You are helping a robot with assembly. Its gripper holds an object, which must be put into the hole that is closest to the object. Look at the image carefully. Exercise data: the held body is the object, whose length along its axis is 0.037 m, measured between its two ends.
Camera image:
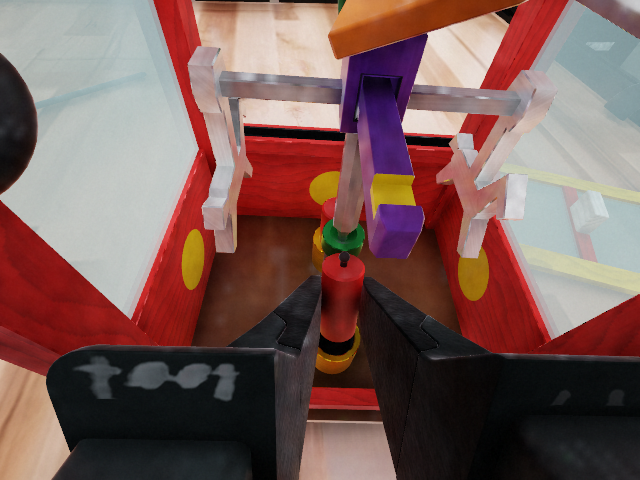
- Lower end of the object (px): [337, 327]
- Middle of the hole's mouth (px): [335, 335]
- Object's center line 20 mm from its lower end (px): [340, 291]
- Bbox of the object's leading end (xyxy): [318, 313, 355, 343]
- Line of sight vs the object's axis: 38°
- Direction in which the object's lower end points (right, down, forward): [-0.03, 0.80, 0.59]
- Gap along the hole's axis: 4.3 mm
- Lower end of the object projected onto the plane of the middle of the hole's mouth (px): [335, 331]

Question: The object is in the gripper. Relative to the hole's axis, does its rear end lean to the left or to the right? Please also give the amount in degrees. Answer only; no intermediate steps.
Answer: Left, 6°

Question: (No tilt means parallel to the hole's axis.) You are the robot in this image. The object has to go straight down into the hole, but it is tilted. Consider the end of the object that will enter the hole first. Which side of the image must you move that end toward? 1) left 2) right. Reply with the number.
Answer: 1

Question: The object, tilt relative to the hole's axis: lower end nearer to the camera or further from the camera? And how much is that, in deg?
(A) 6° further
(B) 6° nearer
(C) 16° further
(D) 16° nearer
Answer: D

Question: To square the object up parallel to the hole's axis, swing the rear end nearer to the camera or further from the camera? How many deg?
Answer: Nearer, 16°

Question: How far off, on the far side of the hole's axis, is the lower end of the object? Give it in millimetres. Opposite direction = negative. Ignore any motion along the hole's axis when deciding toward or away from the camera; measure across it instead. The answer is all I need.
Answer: 1.5

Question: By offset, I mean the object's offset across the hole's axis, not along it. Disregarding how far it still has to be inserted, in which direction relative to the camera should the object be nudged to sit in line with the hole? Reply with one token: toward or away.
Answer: toward
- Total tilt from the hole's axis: 17°
